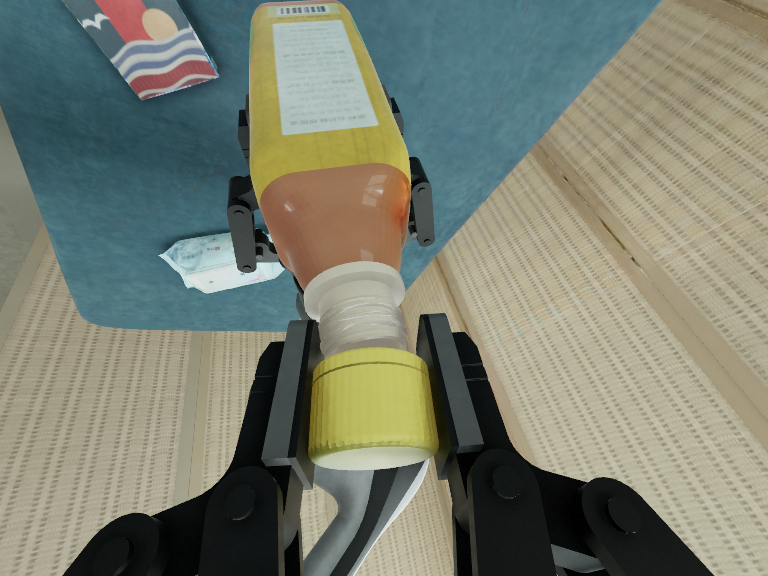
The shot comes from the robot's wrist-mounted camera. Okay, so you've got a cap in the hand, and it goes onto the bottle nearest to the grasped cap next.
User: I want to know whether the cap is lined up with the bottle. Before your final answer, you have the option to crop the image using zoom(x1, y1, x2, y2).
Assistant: zoom(260, 220, 530, 490)
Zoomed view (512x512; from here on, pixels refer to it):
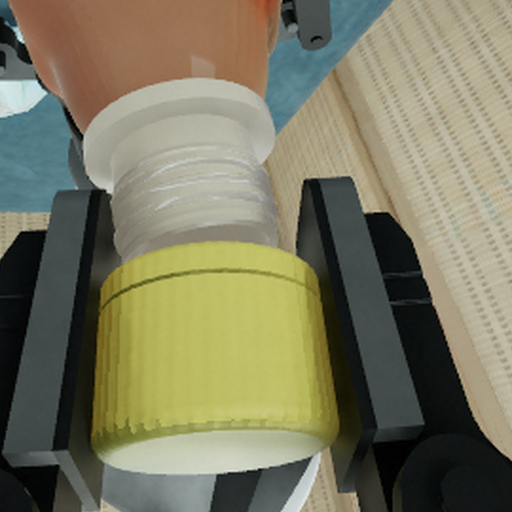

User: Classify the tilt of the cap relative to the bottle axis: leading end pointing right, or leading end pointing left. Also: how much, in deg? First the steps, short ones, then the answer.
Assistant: Leading end at [210, 289]
20 mm back along its center line: [217, 442]
If it were straight, that would be at [240, 440]
The difference has a component of 23.5 px left
At about 8.03 px/mm, that's 23.5 / 8.03 = 2.9 mm
Its back end leans asin(2.9 / 20) = 8° that way, so its leading end points right
Answer: right, 8 deg

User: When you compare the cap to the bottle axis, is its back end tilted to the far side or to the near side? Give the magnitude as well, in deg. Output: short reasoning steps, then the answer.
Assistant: If it were straight, the cap would be seen about 72° from end-on
It's seen about 67° from end-on
Its back end leans 72 - 67 = 5° to the near side, so its leading end points to the far side
Answer: near side, 5 deg

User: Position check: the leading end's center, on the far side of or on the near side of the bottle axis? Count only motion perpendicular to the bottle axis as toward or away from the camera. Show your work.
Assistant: Leading end at [210, 289], bottle at [202, 255]
Gap along the axis ≈ 7.5 mm
Pushed straight on, it lands at [200, 241]
Its miss has a component of 14.4 px to the near side
Scale that way ≈ 2.47 px/mm
Offset = 14.4 / 2.47 = 5.8 mm
Answer: near side

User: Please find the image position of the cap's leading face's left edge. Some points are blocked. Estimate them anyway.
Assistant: [103, 298]

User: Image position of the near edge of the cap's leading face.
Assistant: [201, 238]

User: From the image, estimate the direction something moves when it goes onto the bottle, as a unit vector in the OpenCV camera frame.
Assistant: [-0.22, -0.82, 0.53]
